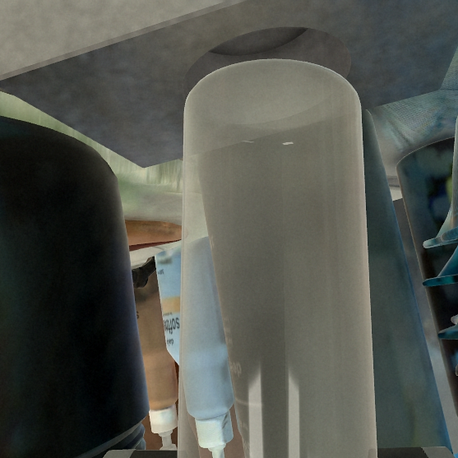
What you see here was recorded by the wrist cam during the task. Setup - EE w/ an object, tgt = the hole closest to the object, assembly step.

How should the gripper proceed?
Swing the object's rear end 9.8 degrees to the right, pivoting on its leading end. Shift the object 5.8 mm away from the viewer. Then guide it straight in.
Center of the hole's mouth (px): x=267, y=84
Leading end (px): x=272, y=100
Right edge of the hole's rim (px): x=350, y=65
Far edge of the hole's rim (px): x=274, y=120
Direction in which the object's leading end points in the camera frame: [-0.02, -0.99, 0.15]
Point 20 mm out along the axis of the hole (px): x=283, y=165
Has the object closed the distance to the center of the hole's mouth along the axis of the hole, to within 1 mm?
No
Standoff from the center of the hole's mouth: 7.1 mm
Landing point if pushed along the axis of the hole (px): x=266, y=70
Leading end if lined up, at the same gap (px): x=272, y=112
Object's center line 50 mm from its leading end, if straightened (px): x=319, y=332
